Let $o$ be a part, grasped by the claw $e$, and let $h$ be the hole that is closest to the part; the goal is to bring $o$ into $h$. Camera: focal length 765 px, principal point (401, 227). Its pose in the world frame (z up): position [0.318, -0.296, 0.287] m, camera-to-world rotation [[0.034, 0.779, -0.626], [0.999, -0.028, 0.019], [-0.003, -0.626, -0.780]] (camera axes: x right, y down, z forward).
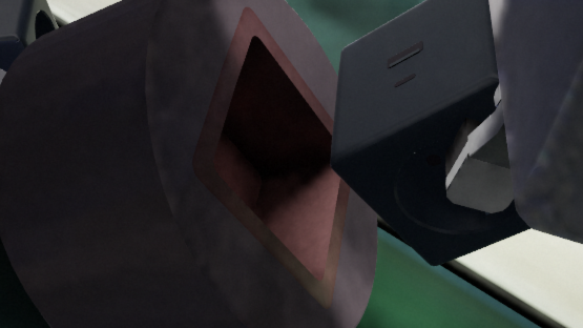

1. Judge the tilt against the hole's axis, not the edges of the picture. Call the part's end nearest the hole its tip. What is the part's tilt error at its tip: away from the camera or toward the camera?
The tip is off by 2° away from the camera.

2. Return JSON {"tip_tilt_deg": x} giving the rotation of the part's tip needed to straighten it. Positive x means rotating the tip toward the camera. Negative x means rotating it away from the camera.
{"tip_tilt_deg": 2}

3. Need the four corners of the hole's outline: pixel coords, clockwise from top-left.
(253, 30), (344, 153), (322, 285), (210, 166)

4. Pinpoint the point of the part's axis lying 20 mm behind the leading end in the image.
(434, 135)

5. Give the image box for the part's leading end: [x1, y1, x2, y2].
[325, 53, 428, 269]

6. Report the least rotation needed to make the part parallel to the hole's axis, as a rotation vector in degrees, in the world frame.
[-8, 3, -4]

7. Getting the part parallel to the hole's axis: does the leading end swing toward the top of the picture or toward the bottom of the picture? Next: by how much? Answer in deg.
9° up

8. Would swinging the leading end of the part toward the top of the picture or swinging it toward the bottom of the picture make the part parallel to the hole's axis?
Up

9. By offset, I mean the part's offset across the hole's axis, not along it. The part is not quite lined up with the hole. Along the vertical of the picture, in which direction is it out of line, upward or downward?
Downward

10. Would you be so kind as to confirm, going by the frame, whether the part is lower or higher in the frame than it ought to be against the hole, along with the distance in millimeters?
Lower, 9.1 mm

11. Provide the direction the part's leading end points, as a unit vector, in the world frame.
[-0.01, -0.83, -0.55]

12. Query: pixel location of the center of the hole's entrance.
(288, 158)

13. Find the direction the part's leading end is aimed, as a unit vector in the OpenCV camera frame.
[-0.83, 0.36, 0.42]

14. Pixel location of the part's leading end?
(382, 160)

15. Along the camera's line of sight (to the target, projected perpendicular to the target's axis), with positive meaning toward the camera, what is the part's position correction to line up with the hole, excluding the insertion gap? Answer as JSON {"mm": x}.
{"mm": 21.6}

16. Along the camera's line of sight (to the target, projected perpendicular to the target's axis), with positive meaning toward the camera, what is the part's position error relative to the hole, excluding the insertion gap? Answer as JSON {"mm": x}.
{"mm": -21.6}

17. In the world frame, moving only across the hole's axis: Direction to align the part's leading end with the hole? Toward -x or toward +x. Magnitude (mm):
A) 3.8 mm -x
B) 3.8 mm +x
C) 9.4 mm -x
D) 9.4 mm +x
D

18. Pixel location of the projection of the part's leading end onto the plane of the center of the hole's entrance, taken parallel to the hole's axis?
(326, 176)

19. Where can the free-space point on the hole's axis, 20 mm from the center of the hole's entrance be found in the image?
(343, 141)

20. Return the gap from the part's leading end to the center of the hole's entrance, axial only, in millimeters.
21.3
